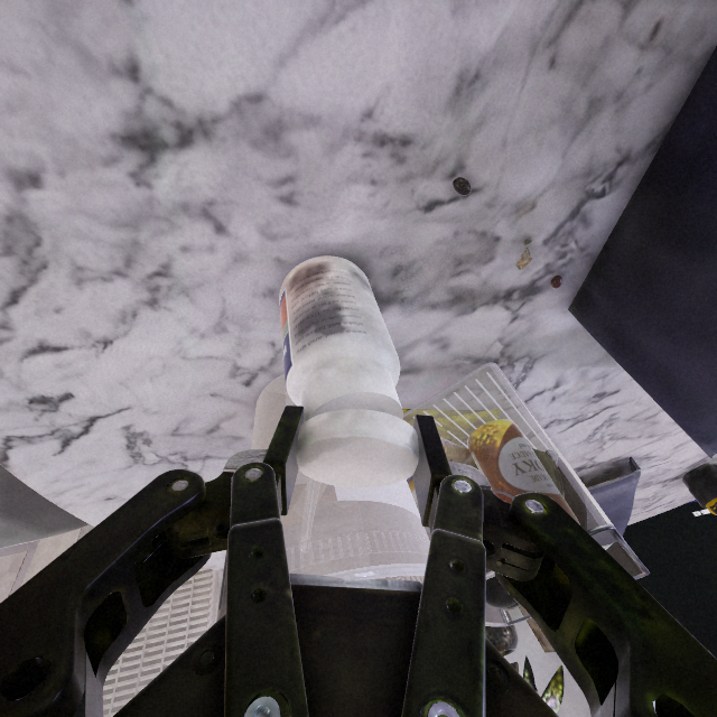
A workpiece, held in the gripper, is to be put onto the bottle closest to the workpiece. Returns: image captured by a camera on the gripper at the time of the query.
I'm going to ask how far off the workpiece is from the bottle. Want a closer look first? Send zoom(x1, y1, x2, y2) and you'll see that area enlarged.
zoom(280, 360, 480, 560)
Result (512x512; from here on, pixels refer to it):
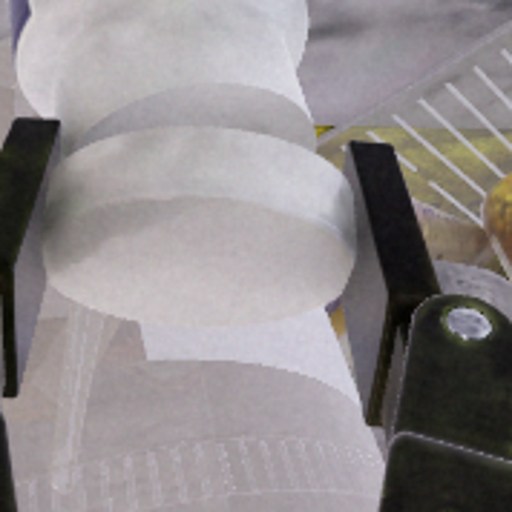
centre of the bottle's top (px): x=190, y=168
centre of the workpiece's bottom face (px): x=198, y=205
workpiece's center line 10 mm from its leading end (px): x=196, y=268
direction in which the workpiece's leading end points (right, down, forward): [0.03, -0.77, 0.63]
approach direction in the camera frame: [-0.19, -0.69, 0.70]
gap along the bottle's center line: 7 mm
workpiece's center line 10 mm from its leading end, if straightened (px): x=211, y=263
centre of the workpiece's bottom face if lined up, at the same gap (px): x=199, y=207
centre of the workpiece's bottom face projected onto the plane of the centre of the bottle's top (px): x=190, y=166

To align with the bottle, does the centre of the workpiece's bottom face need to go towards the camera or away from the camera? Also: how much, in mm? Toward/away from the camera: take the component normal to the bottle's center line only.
away, 1 mm

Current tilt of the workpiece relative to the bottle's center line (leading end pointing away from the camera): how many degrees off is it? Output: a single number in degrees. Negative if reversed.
-4.8

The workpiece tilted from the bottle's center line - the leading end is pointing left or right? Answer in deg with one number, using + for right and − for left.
+13.1

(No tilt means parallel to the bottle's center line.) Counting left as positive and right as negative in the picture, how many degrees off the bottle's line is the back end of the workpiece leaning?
13.1°
